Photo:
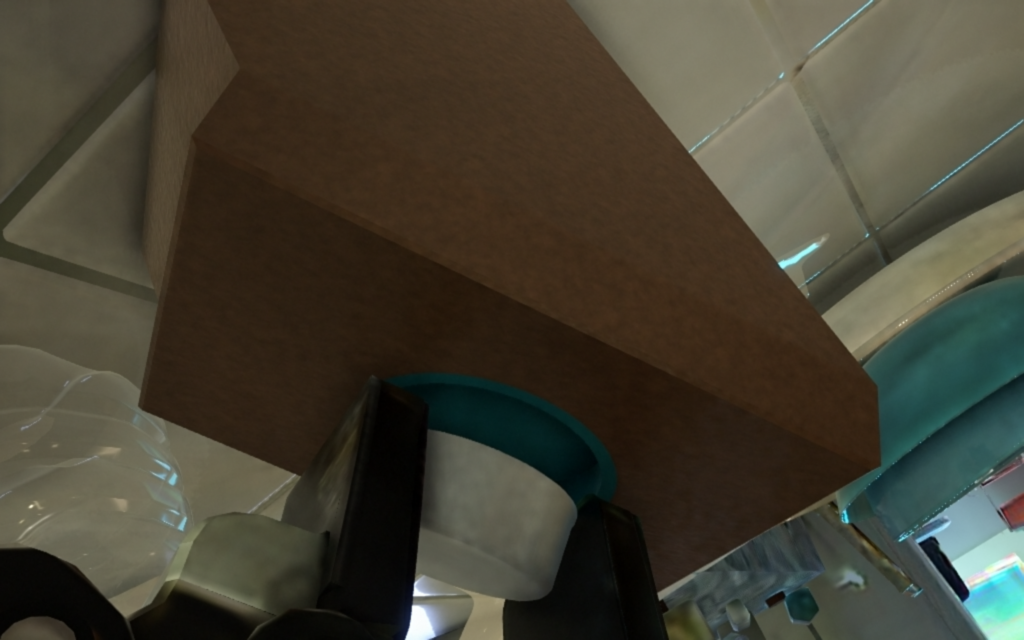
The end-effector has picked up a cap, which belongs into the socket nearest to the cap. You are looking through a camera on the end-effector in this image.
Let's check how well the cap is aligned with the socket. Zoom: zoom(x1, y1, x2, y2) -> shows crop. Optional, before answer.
zoom(180, 160, 660, 640)
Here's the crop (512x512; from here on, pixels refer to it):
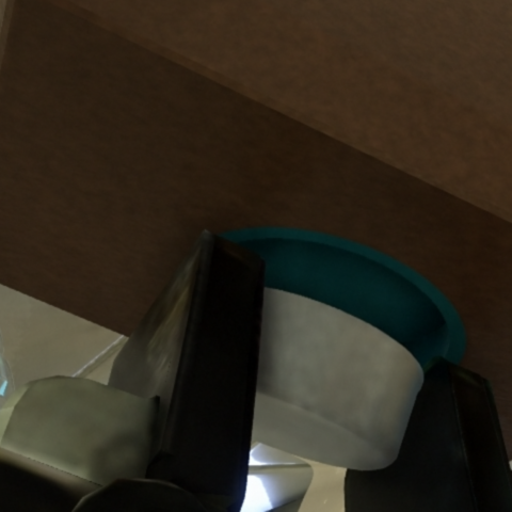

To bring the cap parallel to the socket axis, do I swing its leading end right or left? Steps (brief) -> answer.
Leading end at (311, 340)
10 mm back along its center line: (281, 420)
If it were straight, that would be at (289, 416)
The difference has a component of 6.4 px left
At about 8.9 px/mm, that's 6.4 / 8.9 = 0.7 mm
Its back end leans asin(0.7 / 10) = 4° that way, so its leading end points right
Answer: Left

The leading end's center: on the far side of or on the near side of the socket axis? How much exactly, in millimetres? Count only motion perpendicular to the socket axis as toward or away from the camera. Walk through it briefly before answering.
Leading end at (311, 340), socket at (319, 318)
Gap along the axis ≈ 4.9 mm
Pushed straight in, it lands at (321, 305)
Its miss has a component of 12.6 px to the near side
Scale that way ≈ 4.23 px/mm
Offset = 12.6 / 4.23 = 3.0 mm
Answer: 3.0 mm to the near side

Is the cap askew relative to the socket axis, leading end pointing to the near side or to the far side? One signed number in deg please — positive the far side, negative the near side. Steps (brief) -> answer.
If it were straight, the cap would be seen about 61° from end-on
It's seen about 72° from end-on
Its back end leans 72 - 61 = 11° to the far side, so its leading end points to the near side
Answer: -11
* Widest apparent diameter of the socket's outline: 263 px
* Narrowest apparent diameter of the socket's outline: 132 px
